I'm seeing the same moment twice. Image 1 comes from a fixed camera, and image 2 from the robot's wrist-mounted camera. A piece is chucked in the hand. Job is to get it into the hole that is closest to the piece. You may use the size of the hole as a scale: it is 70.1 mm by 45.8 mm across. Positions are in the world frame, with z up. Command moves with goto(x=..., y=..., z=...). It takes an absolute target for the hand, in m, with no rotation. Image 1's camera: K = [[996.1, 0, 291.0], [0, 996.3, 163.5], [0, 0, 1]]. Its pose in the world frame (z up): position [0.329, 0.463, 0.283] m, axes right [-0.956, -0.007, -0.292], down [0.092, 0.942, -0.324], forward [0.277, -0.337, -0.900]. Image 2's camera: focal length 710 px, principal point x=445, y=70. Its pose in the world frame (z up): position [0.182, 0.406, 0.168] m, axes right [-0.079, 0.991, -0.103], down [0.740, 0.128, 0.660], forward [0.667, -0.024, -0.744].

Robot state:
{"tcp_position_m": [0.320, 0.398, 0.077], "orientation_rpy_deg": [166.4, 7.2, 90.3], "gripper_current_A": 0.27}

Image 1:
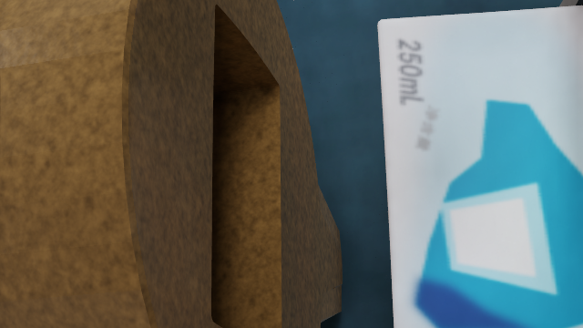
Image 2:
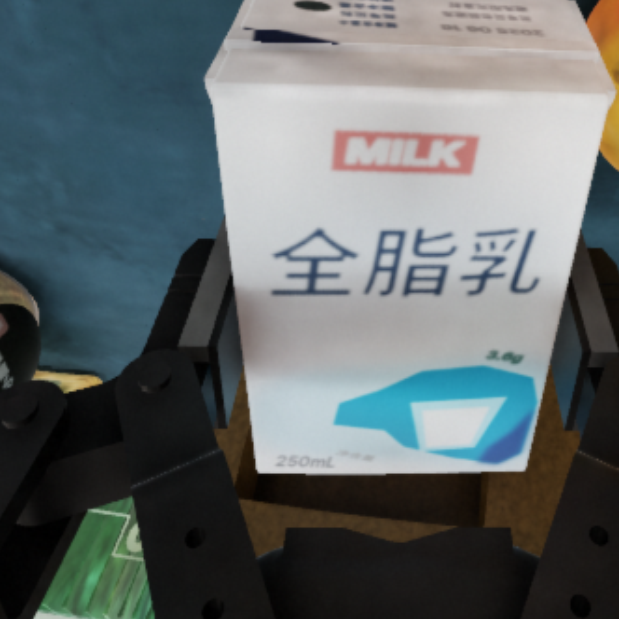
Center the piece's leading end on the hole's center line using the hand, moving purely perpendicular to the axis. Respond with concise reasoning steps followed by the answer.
Now at [0.320, 0.398, 0.077]
Move by [0.000, -0.007, -0.004]
x: 0.320 + 0.000 = 0.320
y: 0.398 - 0.007 = 0.391
z: 0.077 - 0.004 = 0.073
Answer: goto(x=0.320, y=0.391, z=0.073)
